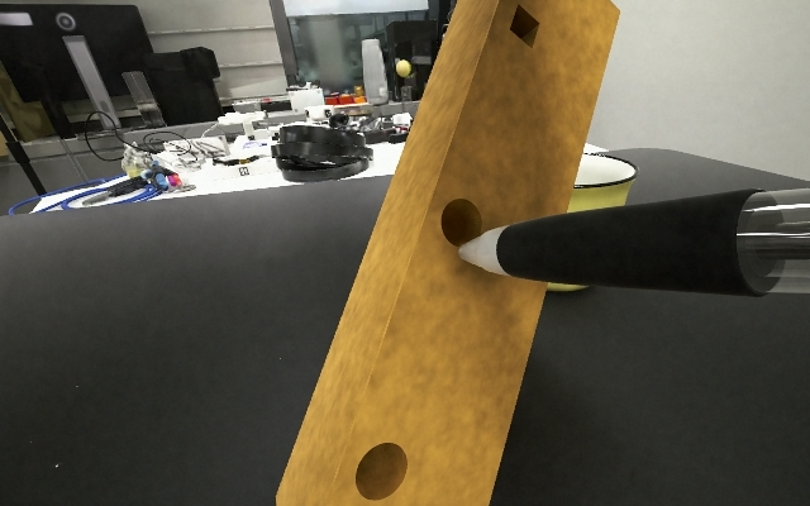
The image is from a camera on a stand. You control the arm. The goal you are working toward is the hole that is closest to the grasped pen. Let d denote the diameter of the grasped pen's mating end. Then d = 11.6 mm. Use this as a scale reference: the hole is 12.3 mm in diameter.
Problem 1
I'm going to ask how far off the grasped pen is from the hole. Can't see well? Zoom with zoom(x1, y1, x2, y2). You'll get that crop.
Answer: zoom(420, 150, 600, 330)
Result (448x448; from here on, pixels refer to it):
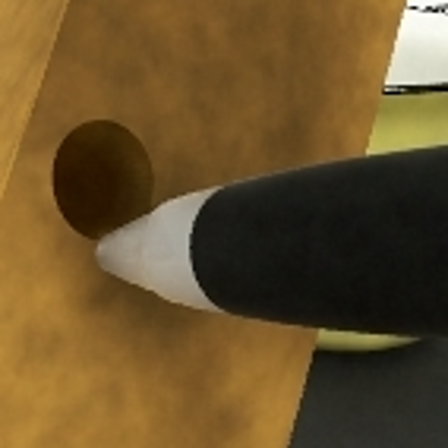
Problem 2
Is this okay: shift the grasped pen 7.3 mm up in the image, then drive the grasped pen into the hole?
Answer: Yes. It's already straight, so go ahead.
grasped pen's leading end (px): [111, 253]
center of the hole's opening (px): [104, 180]
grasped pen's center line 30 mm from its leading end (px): [364, 245]
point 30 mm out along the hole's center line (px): [360, 139]
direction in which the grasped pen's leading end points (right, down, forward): [-0.39, 0.02, 0.92]
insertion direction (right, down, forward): [-0.42, 0.01, 0.91]
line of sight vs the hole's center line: 35 degrees
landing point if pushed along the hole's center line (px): [106, 253]
